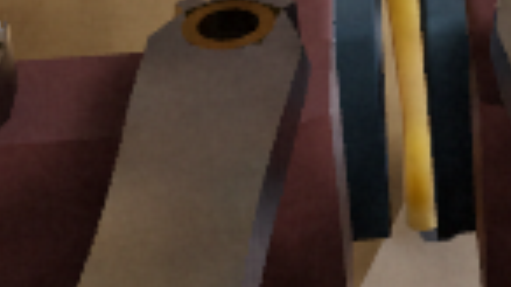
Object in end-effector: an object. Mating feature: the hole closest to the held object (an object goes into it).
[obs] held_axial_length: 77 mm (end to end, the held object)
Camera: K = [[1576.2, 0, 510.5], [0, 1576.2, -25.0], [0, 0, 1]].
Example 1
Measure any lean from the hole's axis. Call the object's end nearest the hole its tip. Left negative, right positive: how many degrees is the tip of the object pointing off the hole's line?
-7.9°
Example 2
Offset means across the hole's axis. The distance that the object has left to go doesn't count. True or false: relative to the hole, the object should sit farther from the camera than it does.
False
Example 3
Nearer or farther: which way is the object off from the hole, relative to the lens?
Farther
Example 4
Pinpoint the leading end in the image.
(421, 225)
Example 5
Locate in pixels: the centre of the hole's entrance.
(441, 231)
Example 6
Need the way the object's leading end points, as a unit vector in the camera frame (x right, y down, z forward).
[0.02, 0.95, 0.31]
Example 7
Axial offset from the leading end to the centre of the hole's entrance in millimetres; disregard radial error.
0 mm
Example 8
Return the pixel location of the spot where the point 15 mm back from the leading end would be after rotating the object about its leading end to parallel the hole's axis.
(398, 110)
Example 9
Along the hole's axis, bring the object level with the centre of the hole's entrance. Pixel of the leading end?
(421, 228)
